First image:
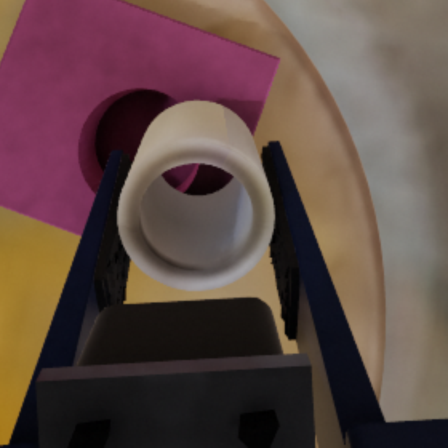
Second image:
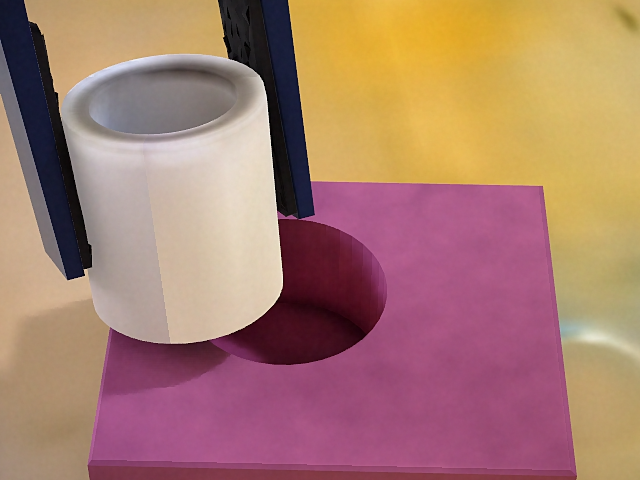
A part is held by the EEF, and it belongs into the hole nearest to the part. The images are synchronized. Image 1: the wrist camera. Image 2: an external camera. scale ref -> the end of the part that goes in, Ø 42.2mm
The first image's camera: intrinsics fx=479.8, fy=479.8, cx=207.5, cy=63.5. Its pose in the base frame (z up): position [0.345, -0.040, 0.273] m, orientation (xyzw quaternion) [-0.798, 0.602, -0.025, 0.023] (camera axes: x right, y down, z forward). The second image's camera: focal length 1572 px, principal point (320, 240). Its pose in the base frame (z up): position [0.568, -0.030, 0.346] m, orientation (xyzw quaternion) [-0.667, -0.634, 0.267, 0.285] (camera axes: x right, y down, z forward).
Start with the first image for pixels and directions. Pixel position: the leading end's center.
(198, 156)
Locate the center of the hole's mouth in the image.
(139, 149)
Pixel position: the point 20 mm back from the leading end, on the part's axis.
(197, 177)
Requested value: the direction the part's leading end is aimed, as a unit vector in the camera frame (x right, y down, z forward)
[-0.01, -0.16, 0.99]
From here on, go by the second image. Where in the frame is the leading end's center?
(188, 290)
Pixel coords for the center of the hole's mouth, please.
(285, 288)
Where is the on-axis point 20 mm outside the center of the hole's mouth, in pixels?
(284, 224)
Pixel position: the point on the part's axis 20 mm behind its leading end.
(178, 213)
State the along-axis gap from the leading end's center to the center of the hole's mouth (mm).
4.8
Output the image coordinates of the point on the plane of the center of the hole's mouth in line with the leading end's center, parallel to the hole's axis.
(189, 305)
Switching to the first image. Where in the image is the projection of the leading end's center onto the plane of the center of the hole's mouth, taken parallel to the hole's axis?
(198, 154)
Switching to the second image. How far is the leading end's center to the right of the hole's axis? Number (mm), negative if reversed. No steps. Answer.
-21.7
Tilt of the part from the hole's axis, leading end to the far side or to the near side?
Near side
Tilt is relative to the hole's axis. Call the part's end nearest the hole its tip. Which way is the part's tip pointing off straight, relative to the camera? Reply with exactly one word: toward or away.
toward
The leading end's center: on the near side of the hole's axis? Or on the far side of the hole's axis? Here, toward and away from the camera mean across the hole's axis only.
Near side
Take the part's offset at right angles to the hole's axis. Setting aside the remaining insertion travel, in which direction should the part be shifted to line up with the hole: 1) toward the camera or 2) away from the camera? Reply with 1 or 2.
2
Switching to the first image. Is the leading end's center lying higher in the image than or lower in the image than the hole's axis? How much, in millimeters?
1.8 mm lower
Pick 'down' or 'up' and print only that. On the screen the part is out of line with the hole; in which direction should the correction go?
up
